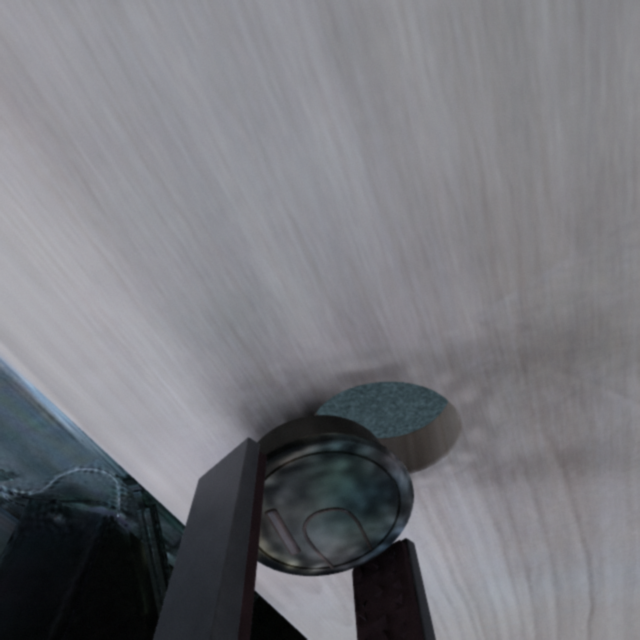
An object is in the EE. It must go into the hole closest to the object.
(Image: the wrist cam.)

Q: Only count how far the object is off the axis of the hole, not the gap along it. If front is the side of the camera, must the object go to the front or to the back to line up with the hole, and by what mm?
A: To the front, 5 mm.
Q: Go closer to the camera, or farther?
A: Closer.
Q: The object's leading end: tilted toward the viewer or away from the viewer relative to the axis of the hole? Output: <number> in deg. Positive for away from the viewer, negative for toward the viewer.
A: 14.7
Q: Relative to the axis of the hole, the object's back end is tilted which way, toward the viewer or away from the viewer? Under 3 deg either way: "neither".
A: toward
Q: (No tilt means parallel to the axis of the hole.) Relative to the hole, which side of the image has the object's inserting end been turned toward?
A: Left
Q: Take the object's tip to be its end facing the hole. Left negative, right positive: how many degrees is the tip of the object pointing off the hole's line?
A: -8.9°
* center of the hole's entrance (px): (384, 434)
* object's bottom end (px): (315, 475)
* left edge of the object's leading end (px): (242, 485)
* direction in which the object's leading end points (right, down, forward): [-0.13, -0.41, 0.90]
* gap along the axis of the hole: 10 mm
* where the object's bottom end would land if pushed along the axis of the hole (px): (316, 445)
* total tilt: 17.1 deg
